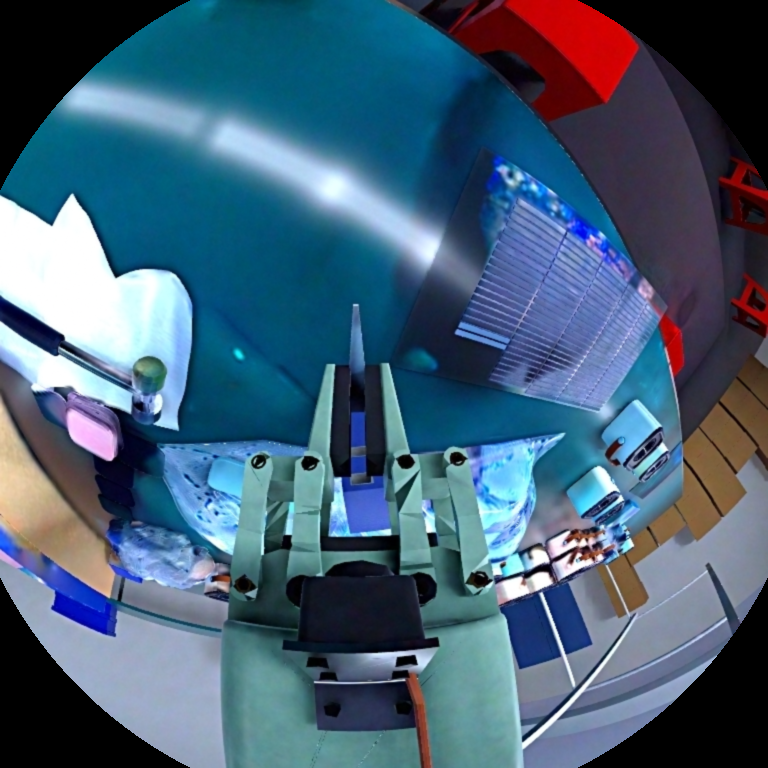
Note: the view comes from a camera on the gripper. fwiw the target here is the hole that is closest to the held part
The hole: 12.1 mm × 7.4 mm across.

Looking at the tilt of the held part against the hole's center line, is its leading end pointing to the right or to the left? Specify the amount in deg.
1° left

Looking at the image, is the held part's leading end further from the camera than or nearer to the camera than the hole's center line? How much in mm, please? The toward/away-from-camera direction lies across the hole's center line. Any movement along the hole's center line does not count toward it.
2 mm nearer

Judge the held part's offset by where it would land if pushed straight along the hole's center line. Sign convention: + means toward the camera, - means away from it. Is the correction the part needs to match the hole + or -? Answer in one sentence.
The correction is -.

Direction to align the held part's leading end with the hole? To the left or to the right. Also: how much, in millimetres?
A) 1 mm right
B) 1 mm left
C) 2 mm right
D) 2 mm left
D

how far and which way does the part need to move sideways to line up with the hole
2 mm left
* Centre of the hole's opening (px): (357, 451)
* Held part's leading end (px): (358, 410)
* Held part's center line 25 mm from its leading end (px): (357, 373)
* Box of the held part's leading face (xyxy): [350, 407, 365, 412]
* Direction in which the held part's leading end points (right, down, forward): [-0.03, 0.79, 0.61]
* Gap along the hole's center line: 38 mm
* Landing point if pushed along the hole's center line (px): (360, 453)
